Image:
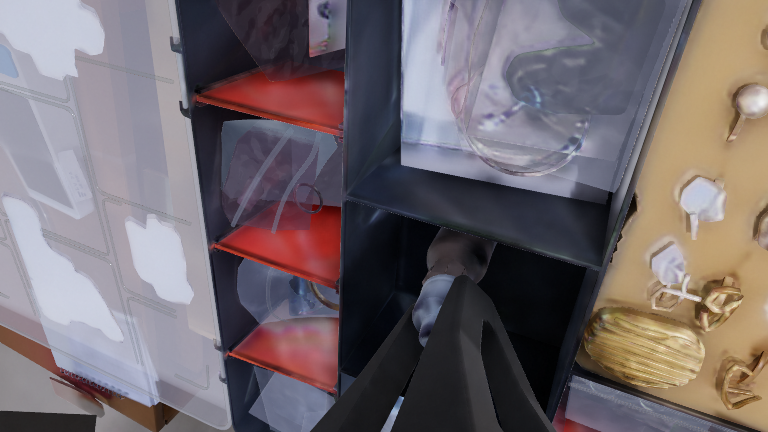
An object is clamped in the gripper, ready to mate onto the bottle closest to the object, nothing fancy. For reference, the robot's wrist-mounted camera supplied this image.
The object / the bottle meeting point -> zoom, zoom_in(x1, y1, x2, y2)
zoom_in(380, 230, 500, 350)
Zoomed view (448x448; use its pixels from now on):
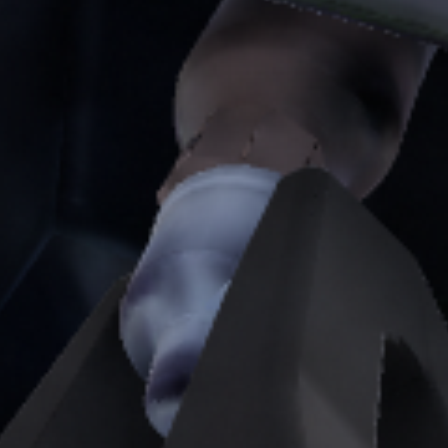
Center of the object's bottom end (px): [257, 252]
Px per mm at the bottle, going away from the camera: 9.1
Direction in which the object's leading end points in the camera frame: [0.35, -0.41, 0.84]
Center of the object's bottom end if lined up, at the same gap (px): [211, 248]
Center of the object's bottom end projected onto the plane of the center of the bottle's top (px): [272, 223]
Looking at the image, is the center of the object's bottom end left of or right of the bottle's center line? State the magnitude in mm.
Right, 3.4 mm
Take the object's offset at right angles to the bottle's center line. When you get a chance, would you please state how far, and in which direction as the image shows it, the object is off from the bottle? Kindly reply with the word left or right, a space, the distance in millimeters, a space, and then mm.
right 3.4 mm
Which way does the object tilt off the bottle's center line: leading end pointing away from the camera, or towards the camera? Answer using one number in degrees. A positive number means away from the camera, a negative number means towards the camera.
5
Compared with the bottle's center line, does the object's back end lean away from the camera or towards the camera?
Towards
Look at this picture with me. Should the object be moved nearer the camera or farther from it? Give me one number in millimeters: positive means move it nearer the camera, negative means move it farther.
-2.0 mm
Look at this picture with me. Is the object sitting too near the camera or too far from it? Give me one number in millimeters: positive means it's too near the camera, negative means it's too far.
+2.0 mm
